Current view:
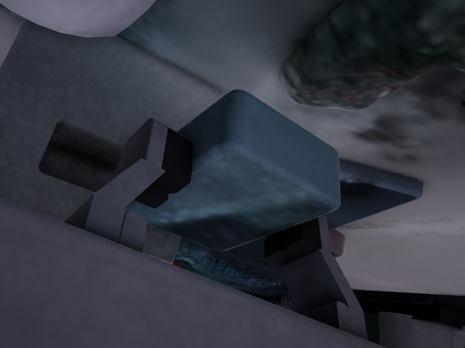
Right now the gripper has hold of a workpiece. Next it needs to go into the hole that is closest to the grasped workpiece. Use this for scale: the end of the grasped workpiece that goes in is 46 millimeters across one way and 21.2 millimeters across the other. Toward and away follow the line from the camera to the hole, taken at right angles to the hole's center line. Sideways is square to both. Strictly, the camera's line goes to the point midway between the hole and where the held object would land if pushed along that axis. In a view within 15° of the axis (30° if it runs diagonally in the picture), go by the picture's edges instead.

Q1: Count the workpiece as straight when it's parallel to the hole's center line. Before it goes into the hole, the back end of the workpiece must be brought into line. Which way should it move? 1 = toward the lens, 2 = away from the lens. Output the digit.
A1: 1
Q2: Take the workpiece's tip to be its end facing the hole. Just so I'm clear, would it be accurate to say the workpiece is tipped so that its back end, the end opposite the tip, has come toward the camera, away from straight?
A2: No
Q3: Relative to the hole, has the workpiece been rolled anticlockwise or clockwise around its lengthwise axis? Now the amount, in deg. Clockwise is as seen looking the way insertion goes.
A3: 0°
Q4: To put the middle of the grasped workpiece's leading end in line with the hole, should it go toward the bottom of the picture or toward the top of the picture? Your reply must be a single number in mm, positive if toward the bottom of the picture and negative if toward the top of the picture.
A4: -27.8
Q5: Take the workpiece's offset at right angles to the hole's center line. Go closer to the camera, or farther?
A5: Closer.
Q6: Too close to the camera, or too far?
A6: Too far.
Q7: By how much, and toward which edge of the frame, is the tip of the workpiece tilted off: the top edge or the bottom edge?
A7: 6° toward the bottom edge
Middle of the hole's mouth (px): (106, 166)
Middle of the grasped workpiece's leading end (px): (177, 210)
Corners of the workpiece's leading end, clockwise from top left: (133, 165), (224, 207), (218, 253), (119, 214)
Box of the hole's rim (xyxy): [36, 118, 166, 212]
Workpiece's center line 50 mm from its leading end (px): (263, 163)
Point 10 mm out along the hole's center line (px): (112, 161)
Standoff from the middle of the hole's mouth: 19.8 mm
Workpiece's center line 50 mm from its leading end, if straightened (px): (243, 193)
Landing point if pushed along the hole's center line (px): (159, 215)
